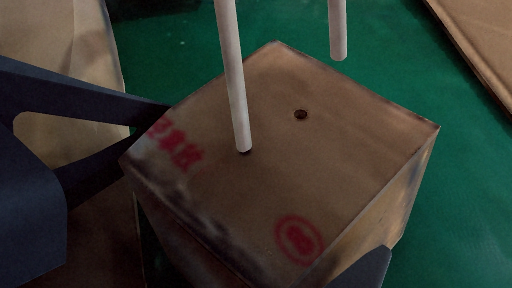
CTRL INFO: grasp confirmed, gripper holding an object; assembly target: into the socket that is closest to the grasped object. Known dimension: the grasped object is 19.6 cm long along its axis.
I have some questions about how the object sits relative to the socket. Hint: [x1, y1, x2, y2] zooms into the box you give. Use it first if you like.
[240, 0, 440, 200]
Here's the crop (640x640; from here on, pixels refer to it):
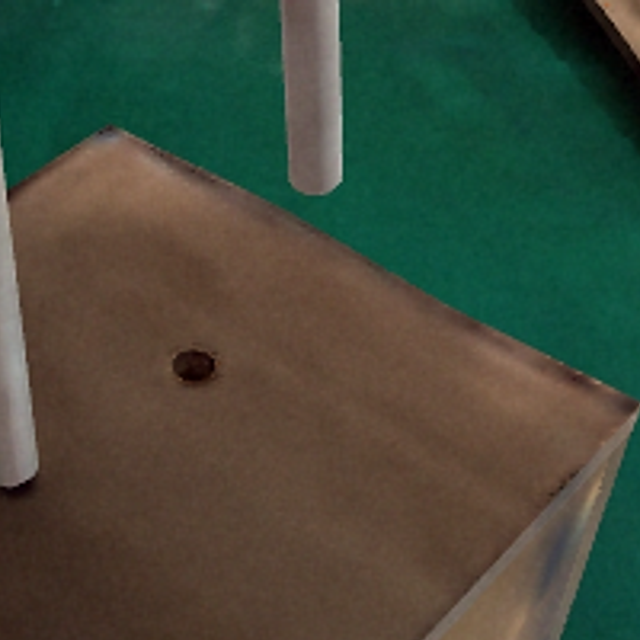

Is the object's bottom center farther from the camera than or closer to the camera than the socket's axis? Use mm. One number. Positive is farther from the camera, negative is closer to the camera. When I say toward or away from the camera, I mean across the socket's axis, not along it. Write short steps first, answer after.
Bottom at [316, 184], socket at [193, 365]
Gap along the axis ≈ 22.3 mm
Pushed straight in, it lands at [293, 357]
Its miss has a component of 16.7 px farther from the camera
Scale that way ≈ 6.91 px/mm
Offset = 16.7 / 6.91 = 2.4 mm
So: 2.4

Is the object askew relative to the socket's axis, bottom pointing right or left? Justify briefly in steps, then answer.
Bottom at [316, 184]
10 mm back along its center line: [312, 89]
If it were straight, that would be at [328, 90]
The difference has a component of 15.8 px left
At about 11.8 px/mm, that's 15.8 / 11.8 = 1.3 mm
Its back end leans asin(1.3 / 10) = 7° that way, so its bottom points right
So: right
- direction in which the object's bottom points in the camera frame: [0.16, 0.67, 0.72]
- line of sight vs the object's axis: 53°
